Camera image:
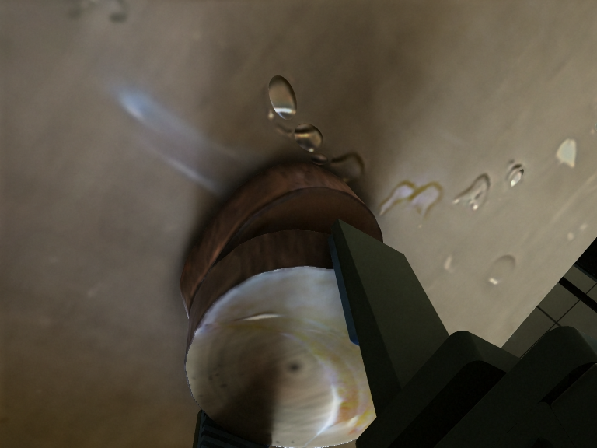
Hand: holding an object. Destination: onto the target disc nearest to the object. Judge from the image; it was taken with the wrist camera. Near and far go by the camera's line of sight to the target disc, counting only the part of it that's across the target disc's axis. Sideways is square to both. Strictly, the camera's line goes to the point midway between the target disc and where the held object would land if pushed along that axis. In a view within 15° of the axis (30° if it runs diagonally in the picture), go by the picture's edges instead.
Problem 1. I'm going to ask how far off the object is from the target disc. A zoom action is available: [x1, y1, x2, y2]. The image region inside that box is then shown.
[100, 98, 450, 448]
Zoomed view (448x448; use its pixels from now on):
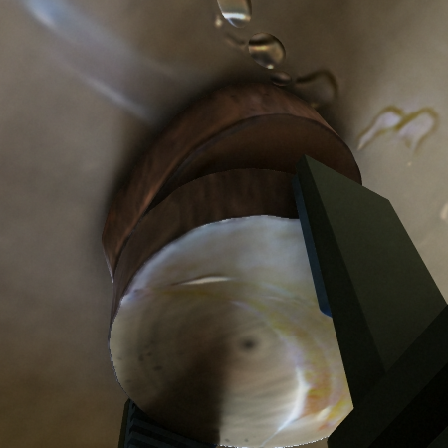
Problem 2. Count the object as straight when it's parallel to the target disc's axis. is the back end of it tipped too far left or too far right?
left
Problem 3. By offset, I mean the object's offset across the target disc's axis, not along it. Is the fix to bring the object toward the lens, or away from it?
Toward the lens, 10.4 mm.
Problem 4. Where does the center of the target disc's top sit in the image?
(241, 233)
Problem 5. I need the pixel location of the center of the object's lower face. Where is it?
(256, 291)
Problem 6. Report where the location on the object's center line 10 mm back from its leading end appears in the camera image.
(258, 319)
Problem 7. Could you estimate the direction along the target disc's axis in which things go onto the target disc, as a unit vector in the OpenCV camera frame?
[-0.32, -0.47, 0.82]
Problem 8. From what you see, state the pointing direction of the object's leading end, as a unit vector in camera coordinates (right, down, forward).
[-0.04, -0.50, 0.86]
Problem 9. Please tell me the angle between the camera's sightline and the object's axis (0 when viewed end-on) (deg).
41
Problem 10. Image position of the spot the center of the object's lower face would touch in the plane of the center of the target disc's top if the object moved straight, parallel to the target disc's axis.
(243, 266)
